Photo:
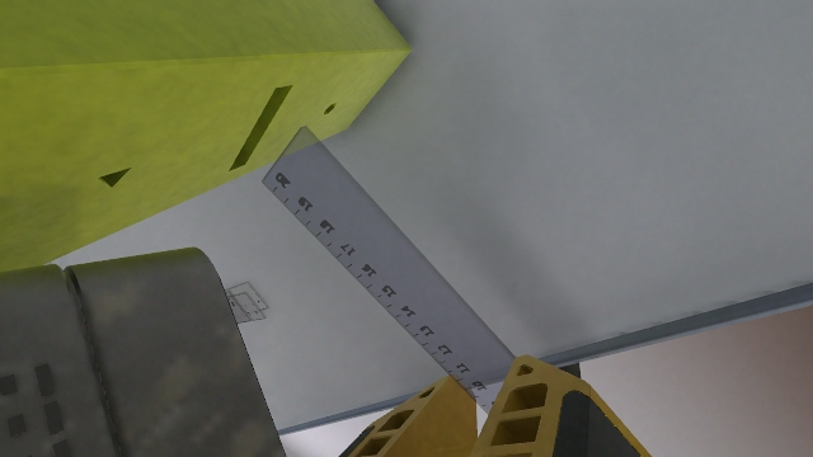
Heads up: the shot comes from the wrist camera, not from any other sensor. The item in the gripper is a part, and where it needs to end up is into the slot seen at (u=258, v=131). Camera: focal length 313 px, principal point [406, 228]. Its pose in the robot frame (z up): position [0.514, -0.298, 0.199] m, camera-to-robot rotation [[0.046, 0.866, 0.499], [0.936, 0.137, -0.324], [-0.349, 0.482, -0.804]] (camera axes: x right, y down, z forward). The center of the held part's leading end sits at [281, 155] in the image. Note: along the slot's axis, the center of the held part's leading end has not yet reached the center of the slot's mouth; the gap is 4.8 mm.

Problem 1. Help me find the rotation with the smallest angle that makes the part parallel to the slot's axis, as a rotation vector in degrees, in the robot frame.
[0, -1, 1]
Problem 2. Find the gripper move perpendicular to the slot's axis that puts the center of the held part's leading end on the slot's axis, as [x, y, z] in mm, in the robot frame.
[-5.6, 6.1, 9.1]
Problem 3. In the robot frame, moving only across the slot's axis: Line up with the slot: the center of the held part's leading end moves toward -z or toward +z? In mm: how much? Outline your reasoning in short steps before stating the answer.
Move to the right ≈ -0.2 mm, along [-0.49, 0.54, -0.68]
Move away from the viewer ≈ -12.3 mm, along [0.46, -0.50, -0.73]
z: -0.2 × -0.68 + -12.3 × -0.73 = 9.1 mm
Answer: +z, 9.1 mm
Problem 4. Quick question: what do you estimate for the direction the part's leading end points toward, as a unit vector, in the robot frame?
[-0.75, -0.66, 0.01]
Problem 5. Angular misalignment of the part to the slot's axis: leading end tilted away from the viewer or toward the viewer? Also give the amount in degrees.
Toward, 1°
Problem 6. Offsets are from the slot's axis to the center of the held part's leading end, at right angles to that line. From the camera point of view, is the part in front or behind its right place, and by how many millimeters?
Behind, 12.3 mm
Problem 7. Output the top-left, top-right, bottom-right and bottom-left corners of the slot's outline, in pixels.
[275, 87], [293, 84], [245, 164], [228, 171]
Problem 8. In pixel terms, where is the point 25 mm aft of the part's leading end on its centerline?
[338, 215]
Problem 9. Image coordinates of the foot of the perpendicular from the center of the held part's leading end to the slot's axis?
[271, 145]
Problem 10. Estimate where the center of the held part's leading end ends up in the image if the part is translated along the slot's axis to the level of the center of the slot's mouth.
[269, 142]
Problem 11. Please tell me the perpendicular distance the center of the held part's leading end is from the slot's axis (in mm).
12.3 mm
